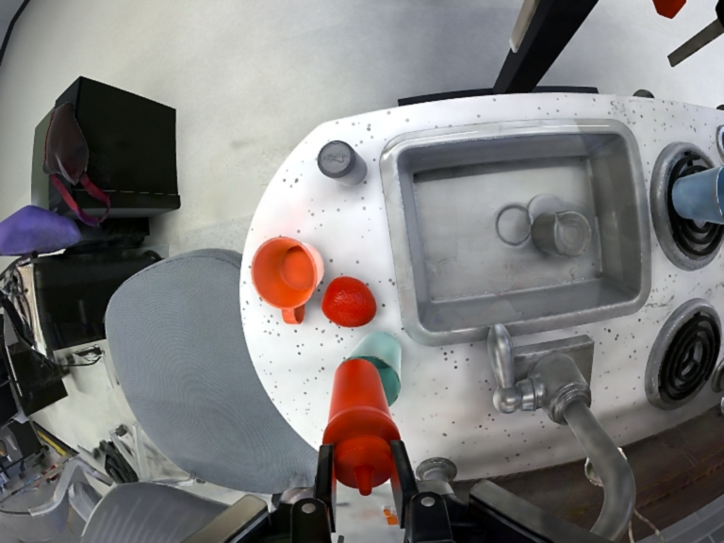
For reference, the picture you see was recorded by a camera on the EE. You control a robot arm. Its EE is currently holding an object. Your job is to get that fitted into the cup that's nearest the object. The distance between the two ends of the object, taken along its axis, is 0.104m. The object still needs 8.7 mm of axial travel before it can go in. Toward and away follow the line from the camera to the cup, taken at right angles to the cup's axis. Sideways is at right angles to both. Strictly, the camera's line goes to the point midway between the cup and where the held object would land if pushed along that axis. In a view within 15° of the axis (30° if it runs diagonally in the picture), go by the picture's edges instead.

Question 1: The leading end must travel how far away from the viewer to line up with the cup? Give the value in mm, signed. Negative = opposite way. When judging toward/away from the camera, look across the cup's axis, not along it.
7.2

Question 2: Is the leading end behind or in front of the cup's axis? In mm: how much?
7.2 mm in front

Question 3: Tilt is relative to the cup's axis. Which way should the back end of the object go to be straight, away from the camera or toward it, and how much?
Away from the camera, 5 degrees.

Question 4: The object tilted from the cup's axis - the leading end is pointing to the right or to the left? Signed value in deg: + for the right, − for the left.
-13
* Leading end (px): (356, 378)
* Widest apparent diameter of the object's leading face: 46 px
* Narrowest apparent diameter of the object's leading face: 40 px
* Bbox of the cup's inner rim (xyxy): [335, 356, 398, 411]
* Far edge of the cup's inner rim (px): (355, 408)
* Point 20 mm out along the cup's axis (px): (360, 399)
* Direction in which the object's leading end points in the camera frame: [-0.05, -0.14, 0.99]
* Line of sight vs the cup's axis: 31°
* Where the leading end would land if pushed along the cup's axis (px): (359, 372)
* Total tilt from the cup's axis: 14°
